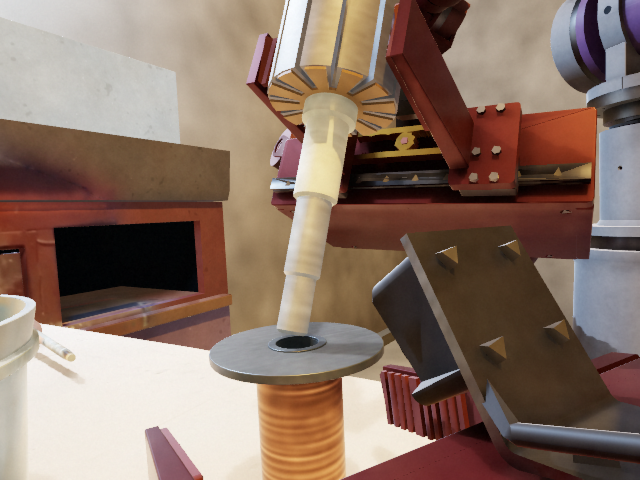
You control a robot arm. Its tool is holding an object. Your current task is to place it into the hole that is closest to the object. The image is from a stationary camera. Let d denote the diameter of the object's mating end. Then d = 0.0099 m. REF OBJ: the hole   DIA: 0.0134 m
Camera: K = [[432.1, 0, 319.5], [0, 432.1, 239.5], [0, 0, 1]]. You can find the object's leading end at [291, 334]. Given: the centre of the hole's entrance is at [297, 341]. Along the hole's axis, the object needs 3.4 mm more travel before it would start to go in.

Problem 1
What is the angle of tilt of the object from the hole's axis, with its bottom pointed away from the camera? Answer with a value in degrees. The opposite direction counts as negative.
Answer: -14
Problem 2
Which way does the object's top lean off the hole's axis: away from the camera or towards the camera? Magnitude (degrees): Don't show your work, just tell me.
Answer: 14° away
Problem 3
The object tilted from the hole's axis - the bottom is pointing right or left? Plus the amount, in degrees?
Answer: 13° left
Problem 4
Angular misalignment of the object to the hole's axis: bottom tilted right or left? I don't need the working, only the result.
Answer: Left
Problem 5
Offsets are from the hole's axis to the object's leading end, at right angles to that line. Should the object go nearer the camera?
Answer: No
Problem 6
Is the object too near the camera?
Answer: Yes
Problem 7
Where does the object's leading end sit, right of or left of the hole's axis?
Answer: Left
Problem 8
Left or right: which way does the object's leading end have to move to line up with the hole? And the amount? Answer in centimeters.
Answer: 0.17 cm right
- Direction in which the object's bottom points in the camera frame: [-0.16, 0.97, -0.20]
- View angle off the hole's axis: 74°
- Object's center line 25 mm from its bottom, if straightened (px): [287, 255]
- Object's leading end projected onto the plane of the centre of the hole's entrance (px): [292, 344]
